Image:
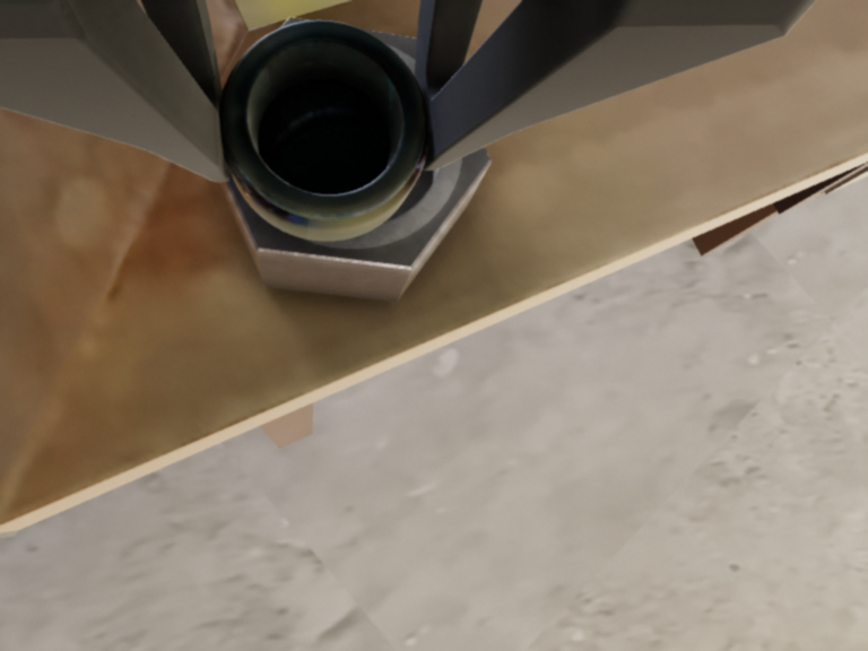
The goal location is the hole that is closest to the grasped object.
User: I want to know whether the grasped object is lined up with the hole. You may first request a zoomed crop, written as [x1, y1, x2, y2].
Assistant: [150, 30, 540, 420]
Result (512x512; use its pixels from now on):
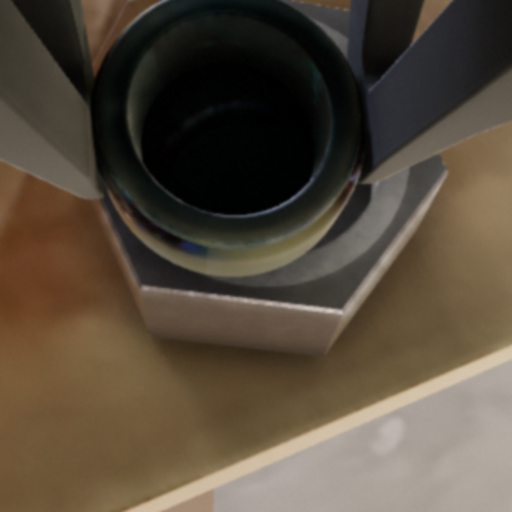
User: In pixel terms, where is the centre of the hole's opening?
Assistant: (260, 141)
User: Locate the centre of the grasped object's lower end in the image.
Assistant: (229, 154)
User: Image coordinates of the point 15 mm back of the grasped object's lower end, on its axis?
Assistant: (231, 121)
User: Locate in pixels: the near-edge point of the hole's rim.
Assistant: (252, 258)
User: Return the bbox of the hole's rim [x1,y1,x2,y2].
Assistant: [132, 31, 383, 259]
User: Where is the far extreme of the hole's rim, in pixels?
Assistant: (268, 31)
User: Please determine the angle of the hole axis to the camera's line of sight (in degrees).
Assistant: 28°
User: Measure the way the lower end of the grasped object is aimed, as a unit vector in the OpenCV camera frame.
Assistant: [-0.17, 0.03, 0.98]
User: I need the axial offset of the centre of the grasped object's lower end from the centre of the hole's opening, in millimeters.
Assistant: 7.2 mm
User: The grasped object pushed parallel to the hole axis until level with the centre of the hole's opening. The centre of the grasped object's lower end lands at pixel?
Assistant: (228, 176)
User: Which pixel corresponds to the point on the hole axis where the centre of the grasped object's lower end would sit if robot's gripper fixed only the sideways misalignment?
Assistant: (263, 117)
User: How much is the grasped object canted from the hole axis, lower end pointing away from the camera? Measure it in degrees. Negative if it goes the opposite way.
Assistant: 11
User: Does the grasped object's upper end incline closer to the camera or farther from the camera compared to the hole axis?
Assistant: Closer
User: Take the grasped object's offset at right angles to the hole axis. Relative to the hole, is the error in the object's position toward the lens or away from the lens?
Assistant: Toward the lens
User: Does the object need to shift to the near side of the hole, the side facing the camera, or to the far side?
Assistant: far
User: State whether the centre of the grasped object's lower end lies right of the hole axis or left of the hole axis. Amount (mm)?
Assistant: Left, 4.5 mm
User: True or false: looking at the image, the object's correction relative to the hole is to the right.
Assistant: True
